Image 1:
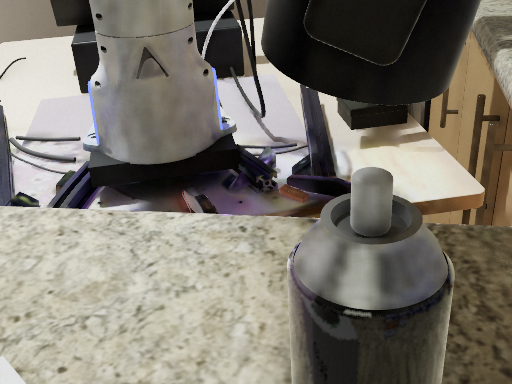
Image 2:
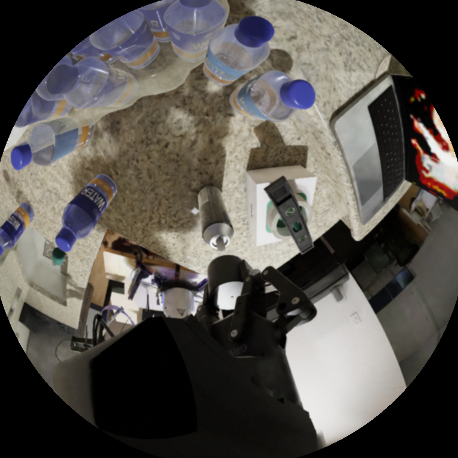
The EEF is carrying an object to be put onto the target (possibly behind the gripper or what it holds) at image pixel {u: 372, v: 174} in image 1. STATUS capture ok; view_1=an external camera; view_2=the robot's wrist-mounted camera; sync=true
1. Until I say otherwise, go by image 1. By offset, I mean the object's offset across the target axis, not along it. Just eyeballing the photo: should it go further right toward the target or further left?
It should go further right.
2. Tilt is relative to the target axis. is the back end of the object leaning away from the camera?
no
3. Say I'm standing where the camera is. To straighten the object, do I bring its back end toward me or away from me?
Away
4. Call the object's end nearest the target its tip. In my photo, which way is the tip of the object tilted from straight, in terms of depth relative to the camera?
Away from the camera
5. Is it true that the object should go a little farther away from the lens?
No
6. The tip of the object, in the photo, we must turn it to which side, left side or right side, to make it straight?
right
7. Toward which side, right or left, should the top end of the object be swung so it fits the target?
left
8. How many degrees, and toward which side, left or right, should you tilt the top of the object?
12.3 degrees, left
